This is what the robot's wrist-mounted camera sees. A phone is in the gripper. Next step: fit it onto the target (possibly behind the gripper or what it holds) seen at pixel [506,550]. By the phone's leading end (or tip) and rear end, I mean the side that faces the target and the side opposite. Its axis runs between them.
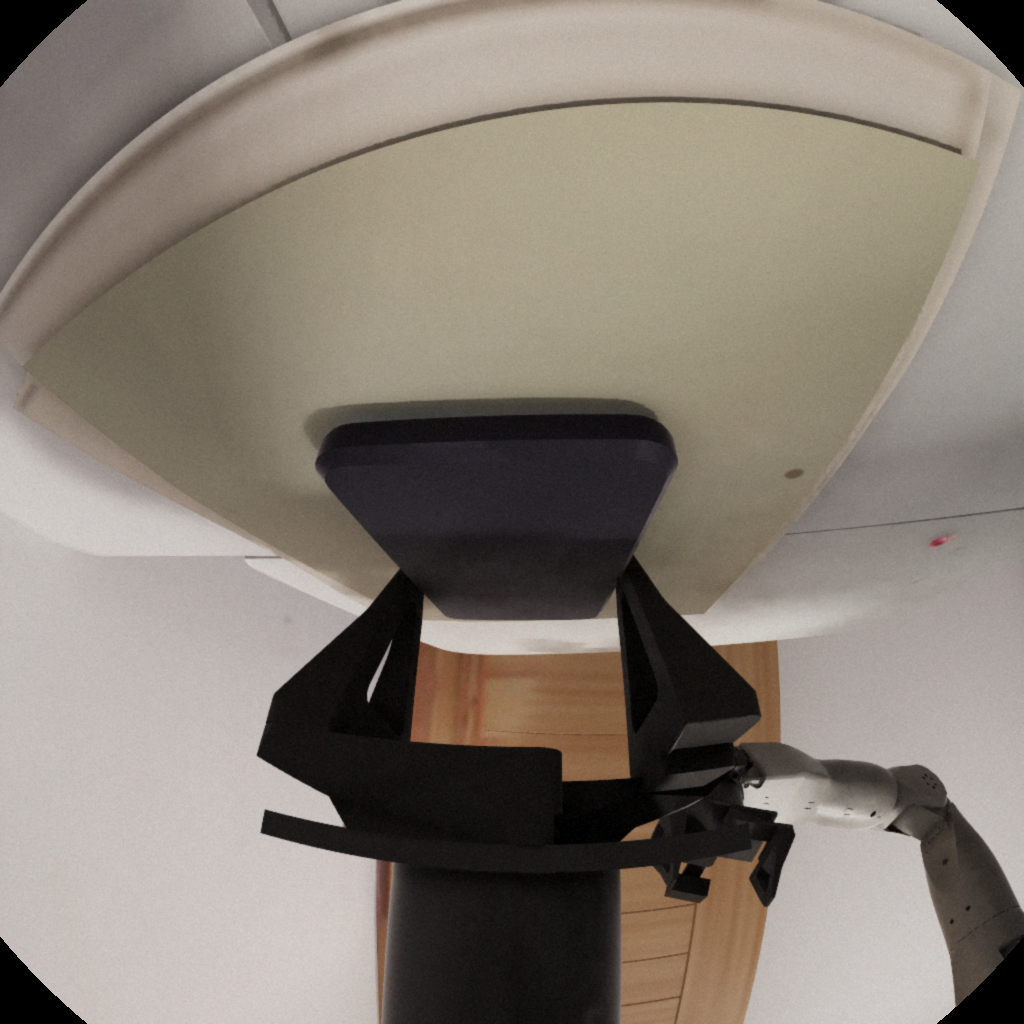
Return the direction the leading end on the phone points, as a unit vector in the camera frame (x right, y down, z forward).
[0.02, -0.91, 0.42]
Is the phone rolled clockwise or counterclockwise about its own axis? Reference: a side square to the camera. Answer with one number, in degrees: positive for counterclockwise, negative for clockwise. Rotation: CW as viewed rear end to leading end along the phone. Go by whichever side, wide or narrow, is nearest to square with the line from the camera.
+4
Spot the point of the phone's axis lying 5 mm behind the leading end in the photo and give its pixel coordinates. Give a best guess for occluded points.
(511, 563)
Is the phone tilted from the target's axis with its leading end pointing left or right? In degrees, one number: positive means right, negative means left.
-1
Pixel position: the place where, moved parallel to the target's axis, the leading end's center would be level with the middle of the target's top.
(512, 537)
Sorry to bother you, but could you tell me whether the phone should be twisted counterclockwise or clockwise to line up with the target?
Counterclockwise
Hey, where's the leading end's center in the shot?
(511, 547)
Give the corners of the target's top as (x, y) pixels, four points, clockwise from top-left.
(18, 371), (985, 165), (704, 613), (413, 620)
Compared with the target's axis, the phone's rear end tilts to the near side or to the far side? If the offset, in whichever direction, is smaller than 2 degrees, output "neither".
neither
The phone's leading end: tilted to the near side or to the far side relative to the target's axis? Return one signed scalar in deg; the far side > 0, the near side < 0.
+1
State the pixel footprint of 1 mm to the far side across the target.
1.0
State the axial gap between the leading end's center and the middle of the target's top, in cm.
0.3
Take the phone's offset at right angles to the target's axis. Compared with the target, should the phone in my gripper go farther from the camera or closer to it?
It should go farther from the camera.
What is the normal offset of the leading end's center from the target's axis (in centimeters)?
1.3
